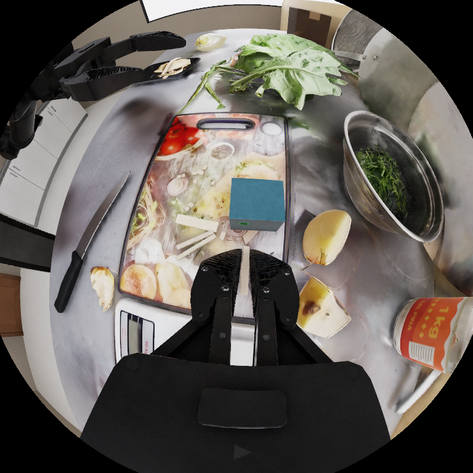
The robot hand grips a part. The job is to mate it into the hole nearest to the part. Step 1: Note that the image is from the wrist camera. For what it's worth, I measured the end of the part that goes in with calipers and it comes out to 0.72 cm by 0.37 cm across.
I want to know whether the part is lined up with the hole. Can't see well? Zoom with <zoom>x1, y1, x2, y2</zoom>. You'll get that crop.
<zoom>180, 190, 280, 290</zoom>
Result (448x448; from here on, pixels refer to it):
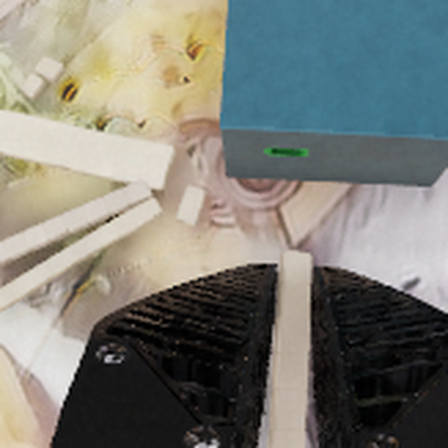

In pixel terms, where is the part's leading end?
(296, 252)

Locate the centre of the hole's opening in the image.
(286, 152)

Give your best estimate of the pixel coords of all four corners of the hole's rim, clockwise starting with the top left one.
(269, 148), (305, 150), (304, 156), (268, 154)

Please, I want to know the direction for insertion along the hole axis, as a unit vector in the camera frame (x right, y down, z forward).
[0.05, -0.97, 0.24]

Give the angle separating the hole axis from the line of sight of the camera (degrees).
72

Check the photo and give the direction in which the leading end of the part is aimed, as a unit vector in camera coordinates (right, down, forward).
[0.06, -0.97, 0.25]

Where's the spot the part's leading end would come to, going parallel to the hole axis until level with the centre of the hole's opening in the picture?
(299, 152)

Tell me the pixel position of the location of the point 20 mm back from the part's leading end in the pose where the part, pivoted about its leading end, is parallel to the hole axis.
(292, 345)

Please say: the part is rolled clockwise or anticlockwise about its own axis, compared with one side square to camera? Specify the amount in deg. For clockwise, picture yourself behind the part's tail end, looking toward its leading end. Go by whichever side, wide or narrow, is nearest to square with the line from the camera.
Hard to tell from this view: probably between 47 deg clockwise and 8 deg clockwise. A closer look or another angle would help.

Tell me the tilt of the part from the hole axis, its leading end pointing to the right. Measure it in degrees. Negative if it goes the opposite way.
0

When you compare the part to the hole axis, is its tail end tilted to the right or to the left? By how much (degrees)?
0 deg

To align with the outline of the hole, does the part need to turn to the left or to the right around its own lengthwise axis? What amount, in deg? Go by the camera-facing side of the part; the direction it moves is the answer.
Hard to tell from this view: somewhere between 27 deg left and 11 deg right. I'd look again from closer, or from another side.

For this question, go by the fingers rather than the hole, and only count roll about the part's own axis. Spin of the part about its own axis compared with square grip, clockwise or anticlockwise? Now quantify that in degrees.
Unclear from this view: probably between 57 deg clockwise and 19 deg clockwise. A closer look or another angle would help.

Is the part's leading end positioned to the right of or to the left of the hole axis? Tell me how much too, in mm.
2.8 mm right

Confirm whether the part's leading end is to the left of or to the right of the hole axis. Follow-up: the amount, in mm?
2.8 mm right
